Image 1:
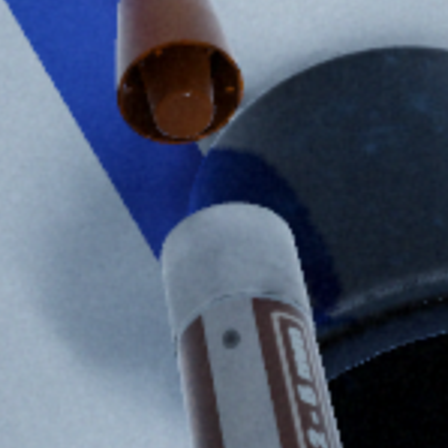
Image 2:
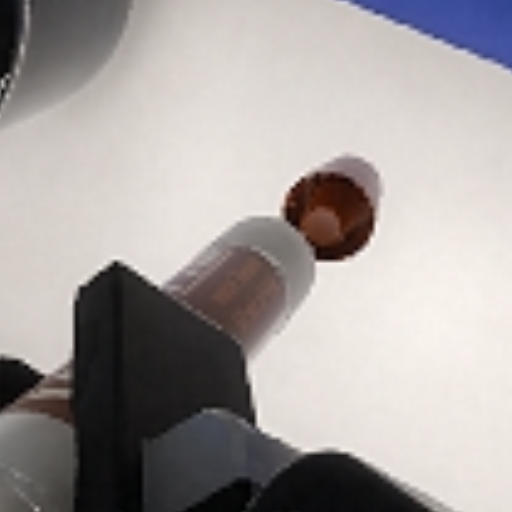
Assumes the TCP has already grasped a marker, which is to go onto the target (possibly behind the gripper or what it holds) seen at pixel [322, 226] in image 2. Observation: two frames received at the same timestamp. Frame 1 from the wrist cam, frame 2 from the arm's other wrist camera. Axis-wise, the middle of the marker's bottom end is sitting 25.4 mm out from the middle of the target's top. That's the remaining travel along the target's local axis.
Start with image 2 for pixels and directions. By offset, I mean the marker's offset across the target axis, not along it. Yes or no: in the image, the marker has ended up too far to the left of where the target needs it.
Yes
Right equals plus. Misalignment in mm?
-4.5 mm
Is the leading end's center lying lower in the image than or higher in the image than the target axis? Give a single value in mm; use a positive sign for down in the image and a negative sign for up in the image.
-0.4
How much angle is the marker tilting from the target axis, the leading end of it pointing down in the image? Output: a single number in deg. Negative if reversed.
1.5
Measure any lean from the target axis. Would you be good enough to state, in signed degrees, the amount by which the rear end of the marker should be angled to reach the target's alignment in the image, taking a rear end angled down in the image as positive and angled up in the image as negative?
+1.5°
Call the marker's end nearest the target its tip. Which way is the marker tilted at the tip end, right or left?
Right
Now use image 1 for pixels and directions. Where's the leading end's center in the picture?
(227, 251)
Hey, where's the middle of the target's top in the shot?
(184, 117)
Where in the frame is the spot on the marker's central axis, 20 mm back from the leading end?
(248, 362)
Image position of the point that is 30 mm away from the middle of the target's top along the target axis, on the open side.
(210, 256)
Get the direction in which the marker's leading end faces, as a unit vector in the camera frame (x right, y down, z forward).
[-0.06, -0.74, 0.67]
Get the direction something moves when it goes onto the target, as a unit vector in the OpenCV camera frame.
[-0.05, -0.71, 0.70]
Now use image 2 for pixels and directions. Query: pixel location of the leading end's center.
(265, 265)
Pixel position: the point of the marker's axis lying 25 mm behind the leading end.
(217, 314)
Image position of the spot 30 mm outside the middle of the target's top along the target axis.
(284, 279)
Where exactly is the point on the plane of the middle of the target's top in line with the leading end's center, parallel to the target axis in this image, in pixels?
(299, 222)
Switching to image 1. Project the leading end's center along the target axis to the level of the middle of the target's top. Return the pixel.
(203, 135)
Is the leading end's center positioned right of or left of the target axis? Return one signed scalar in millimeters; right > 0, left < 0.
2.2
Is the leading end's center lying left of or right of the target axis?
Right
